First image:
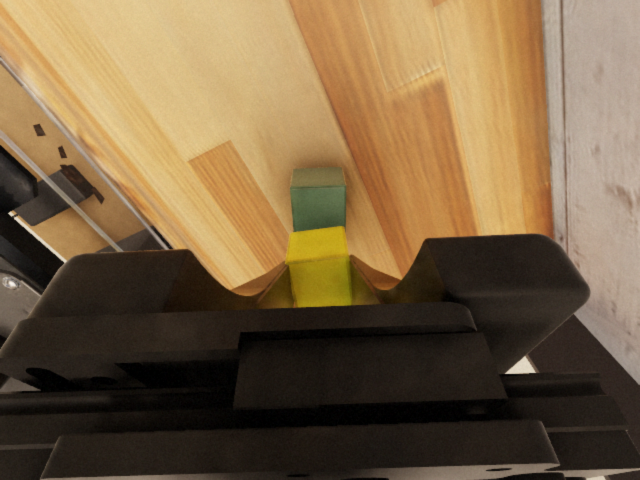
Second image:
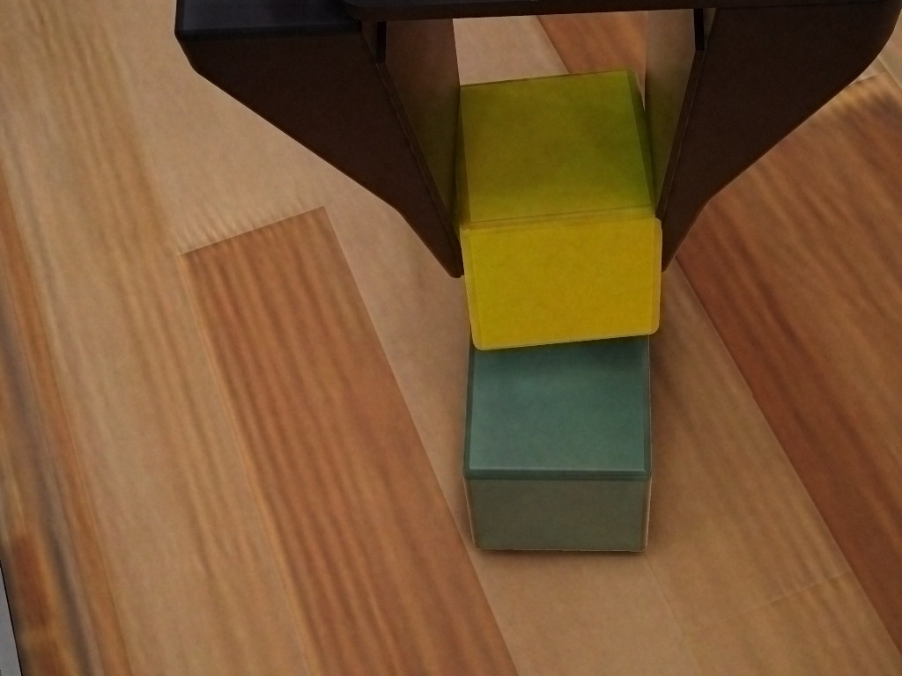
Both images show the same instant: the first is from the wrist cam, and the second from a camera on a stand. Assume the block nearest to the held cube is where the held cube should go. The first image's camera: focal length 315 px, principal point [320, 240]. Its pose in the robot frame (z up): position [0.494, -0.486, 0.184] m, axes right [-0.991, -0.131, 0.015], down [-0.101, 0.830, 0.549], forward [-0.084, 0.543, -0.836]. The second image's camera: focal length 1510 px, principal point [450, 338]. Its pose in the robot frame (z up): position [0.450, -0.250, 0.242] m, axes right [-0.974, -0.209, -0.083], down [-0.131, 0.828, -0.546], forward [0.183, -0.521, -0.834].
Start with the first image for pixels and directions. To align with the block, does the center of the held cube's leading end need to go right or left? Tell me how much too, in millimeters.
left, 0.2 mm
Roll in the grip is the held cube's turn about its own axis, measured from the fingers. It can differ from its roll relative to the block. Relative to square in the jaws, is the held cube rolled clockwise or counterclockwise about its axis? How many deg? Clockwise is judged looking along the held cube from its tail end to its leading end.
counterclockwise, 5°
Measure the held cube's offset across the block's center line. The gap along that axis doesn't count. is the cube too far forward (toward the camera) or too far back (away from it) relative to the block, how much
too far back, 1.6 mm
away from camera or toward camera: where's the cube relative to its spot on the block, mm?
away from camera, 1.6 mm
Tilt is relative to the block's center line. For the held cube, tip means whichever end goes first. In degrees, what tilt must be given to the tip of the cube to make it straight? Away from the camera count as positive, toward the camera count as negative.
-4°
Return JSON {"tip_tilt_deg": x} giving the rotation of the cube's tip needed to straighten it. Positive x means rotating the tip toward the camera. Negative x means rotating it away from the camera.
{"tip_tilt_deg": 4}
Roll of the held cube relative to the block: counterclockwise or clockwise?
counterclockwise
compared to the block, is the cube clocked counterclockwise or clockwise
counterclockwise
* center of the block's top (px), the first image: [319, 235]
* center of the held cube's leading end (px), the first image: [320, 252]
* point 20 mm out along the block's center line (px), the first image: [320, 255]
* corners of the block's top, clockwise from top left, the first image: [289, 187], [347, 185], [345, 275], [297, 277]
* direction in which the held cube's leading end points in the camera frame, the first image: [-0.01, -0.49, 0.87]
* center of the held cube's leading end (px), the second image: [557, 271]
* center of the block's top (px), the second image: [558, 315]
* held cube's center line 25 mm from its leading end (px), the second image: [552, 162]
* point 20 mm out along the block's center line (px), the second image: [555, 244]
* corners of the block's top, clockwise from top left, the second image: [476, 175], [645, 173], [653, 476], [460, 474]
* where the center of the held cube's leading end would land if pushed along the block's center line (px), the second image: [559, 322]
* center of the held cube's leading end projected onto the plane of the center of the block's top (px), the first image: [320, 237]
